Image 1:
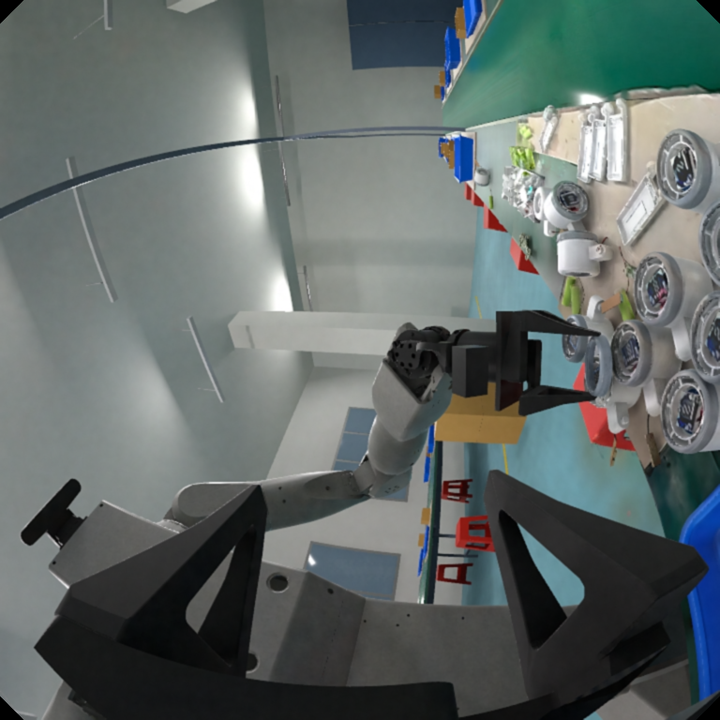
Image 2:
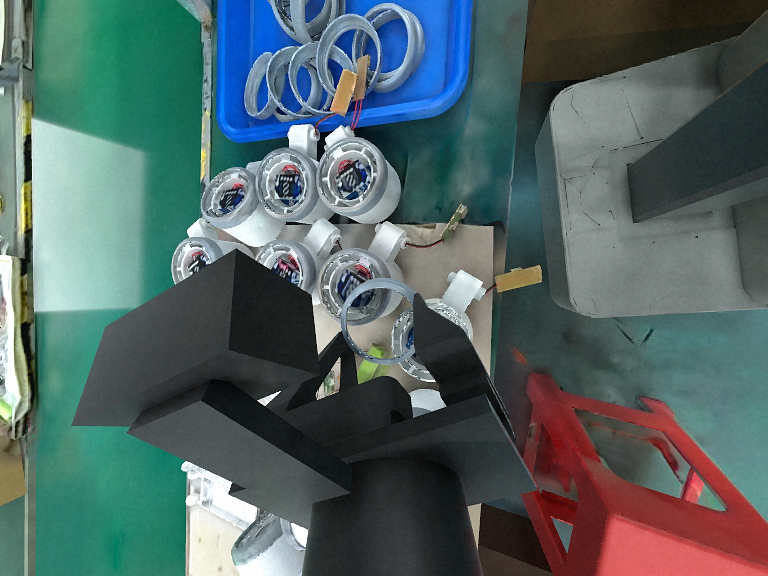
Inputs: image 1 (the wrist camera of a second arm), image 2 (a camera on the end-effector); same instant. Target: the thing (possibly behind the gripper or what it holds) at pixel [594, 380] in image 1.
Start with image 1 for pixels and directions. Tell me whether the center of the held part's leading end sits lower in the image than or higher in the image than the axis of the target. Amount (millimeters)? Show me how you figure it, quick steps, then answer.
Leading end at [602, 365], target at [594, 380]
Gap along the axis ≈ 8.1 mm
Pushed straight on, it lands at [608, 366]
Its miss has a component of 14.6 px toward the top of the picture
Scale that way ≈ 0.99 px/mm
Offset = 14.6 / 0.99 = 14.7 mm
So: Higher, 14.7 mm
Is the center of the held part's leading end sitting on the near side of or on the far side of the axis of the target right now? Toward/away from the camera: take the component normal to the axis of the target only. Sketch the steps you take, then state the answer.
Image 1: leading end at [602, 365], target at [594, 380]
Image 2: leading end at [384, 320], target at [426, 344]
Let g be the gap along the axis, d the offset away from image 1's camera, and s the offset downward in image 1
s ≈ -14.7 mm
In image 1 it looks -7.6 mm out along the axis: 0.87 g + 0.49 d + 0.01 s = -7.6
In image 2 it looks -32.9 mm across the axis (right is positive): 0.95 d + 0.32 s = -32.9
Solving: g = 8.1 mm, d = -29.7 mm
So: Near side
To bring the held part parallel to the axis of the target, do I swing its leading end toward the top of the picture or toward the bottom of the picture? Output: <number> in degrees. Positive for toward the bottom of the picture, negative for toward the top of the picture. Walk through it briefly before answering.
Leading end at [602, 365]
10 mm back along its center line: [593, 365]
If it were straight, that would be at [593, 365]
The difference has a component of 0.6 px toward the bottom of the picture
At about 1.04 px/mm, that's 0.6 / 1.04 = 0.6 mm
Its tail end leans asin(0.6 / 10) = 3° that way, so its leading end points toward the top of the picture
So: +3
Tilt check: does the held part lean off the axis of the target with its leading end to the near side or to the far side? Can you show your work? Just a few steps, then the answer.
Leading end at [602, 365]
10 mm back along its center line: [593, 365]
If it were straight, that would be at [593, 365]
The difference has a component of 0.9 px to the far side
At about 0.47 px/mm, that's 0.9 / 0.47 = 1.9 mm
Its tail end leans asin(1.9 / 10) = 11° that way, so its leading end points to the near side
So: Near side
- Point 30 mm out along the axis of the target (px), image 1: [570, 378]
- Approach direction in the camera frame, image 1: [0.98, 0.06, -0.18]
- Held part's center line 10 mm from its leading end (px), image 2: [381, 324]
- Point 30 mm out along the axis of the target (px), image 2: [417, 356]
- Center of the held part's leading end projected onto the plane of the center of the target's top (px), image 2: [387, 318]
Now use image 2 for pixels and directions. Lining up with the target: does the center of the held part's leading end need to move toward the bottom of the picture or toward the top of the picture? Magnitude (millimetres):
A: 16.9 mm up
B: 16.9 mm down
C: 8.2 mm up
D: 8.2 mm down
B
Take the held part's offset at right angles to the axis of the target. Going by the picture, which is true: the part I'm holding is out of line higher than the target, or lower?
higher
